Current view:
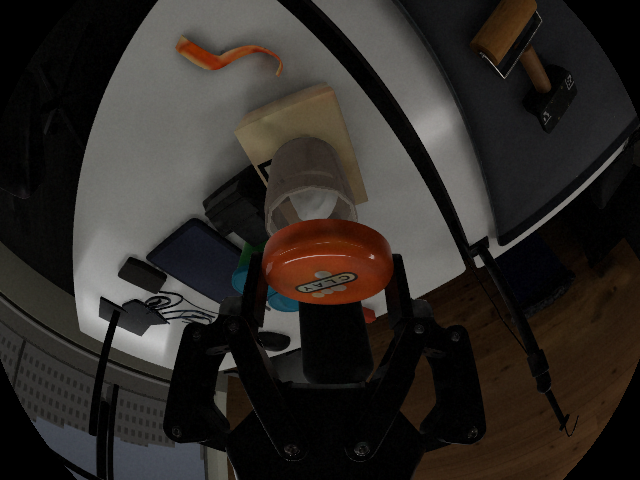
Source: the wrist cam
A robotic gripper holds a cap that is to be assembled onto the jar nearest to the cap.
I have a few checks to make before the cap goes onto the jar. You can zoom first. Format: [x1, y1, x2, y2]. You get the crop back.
[220, 90, 430, 300]
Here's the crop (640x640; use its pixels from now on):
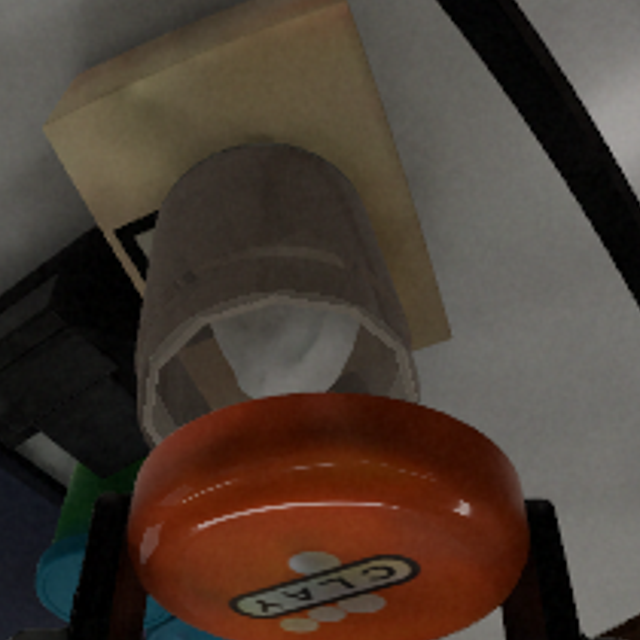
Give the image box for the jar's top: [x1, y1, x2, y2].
[144, 298, 415, 502]
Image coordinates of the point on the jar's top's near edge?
(263, 297)
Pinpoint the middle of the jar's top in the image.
(281, 413)
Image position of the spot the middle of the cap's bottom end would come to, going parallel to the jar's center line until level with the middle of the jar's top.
(306, 379)
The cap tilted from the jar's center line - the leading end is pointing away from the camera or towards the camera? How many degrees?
towards, 8°
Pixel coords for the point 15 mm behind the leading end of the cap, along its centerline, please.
(327, 590)
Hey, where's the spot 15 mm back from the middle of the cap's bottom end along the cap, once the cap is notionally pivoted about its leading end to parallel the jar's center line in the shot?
(338, 583)
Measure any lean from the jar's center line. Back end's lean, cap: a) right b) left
b
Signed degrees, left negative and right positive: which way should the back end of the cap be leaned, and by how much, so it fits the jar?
+8°
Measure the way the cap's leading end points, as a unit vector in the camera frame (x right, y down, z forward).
[0.03, -0.81, 0.59]
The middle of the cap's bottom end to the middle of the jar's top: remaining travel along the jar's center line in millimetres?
40.6 mm
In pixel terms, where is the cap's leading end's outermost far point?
(338, 598)
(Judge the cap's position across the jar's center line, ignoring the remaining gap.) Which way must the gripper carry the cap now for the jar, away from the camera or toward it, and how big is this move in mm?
Away from the camera, 9.3 mm.
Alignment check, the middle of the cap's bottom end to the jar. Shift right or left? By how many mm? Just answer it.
left, 6.9 mm
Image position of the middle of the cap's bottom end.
(328, 517)
